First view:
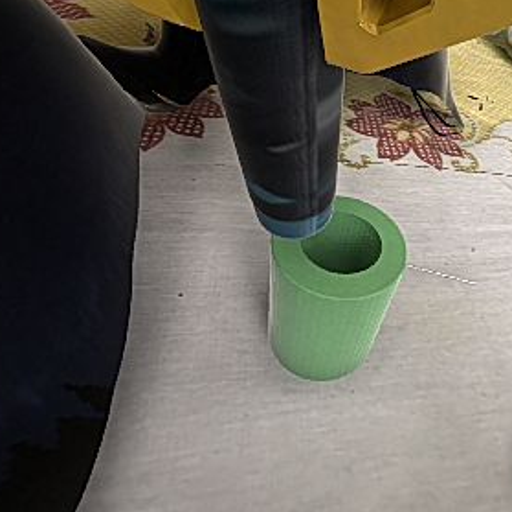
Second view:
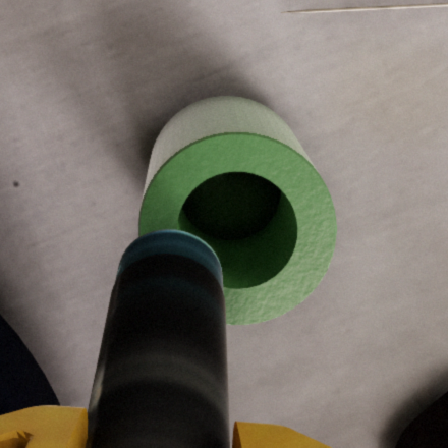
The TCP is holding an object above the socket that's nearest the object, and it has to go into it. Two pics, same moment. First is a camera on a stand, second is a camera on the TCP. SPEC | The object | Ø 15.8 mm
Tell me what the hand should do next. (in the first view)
Tilt the object's back end 4° to the right and 14° away from the viewer, pivoting on its leading end. Shift the object 11 mm to the right and 1 mm away from the viewer. Then push it straight in.
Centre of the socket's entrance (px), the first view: [341, 240]
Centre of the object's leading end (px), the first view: [295, 206]
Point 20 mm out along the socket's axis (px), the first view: [357, 168]
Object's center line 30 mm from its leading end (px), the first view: [282, 76]
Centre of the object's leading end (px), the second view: [170, 274]
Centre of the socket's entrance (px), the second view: [237, 230]
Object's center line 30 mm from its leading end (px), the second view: [157, 428]
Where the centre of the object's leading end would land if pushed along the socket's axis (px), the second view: [171, 253]
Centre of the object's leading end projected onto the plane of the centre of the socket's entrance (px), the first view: [292, 238]
